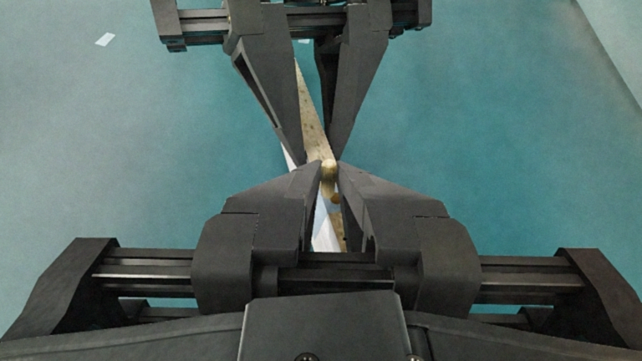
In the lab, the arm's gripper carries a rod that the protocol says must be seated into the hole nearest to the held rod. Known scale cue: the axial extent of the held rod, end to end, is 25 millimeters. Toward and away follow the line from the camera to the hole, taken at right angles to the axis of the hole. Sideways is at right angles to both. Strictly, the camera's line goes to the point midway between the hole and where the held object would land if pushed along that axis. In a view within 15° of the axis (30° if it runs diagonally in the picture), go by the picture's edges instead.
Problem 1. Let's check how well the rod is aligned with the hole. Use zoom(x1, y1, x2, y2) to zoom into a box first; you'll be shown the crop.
zoom(250, 140, 350, 240)
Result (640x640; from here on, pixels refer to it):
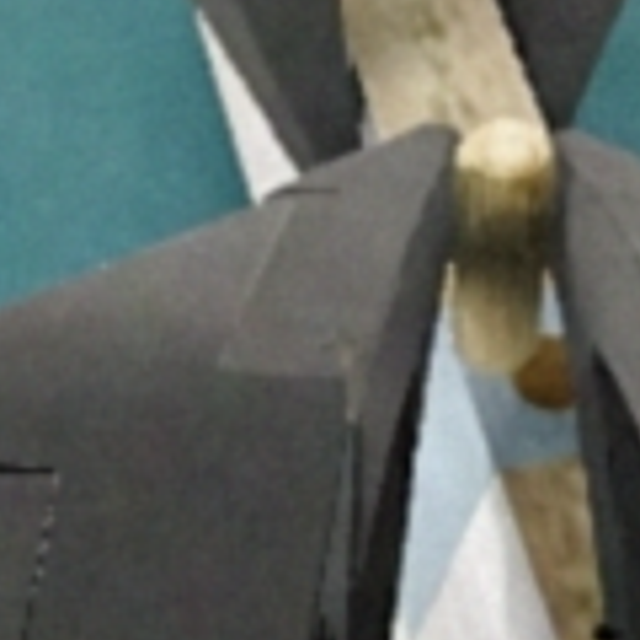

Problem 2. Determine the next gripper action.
Swing the rod's upper end 10.4° to the right and 5.1° toward the viewer, pivoting on its lower end. Shift the rod 5.6 mm to the right and 3.8 mm away from the viewer. Then slide it straight in.

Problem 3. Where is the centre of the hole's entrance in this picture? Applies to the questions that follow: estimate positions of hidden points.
(550,372)

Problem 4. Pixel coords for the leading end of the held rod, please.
(494,345)

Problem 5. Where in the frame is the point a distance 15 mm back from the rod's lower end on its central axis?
(501,231)

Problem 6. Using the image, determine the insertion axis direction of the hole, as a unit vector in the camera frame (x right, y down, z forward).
[-0.17, 0.53, 0.83]

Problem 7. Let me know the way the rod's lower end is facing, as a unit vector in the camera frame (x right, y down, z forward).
[-0.03, 0.65, 0.76]

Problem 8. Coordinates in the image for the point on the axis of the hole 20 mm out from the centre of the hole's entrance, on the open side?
(600,256)

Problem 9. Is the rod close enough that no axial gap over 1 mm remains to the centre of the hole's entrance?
no

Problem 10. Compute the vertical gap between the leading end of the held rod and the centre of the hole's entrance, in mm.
6.8

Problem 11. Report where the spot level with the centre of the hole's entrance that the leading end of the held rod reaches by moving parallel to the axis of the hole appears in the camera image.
(480,382)

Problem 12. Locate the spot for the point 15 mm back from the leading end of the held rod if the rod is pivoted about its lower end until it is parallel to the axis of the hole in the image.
(527,254)
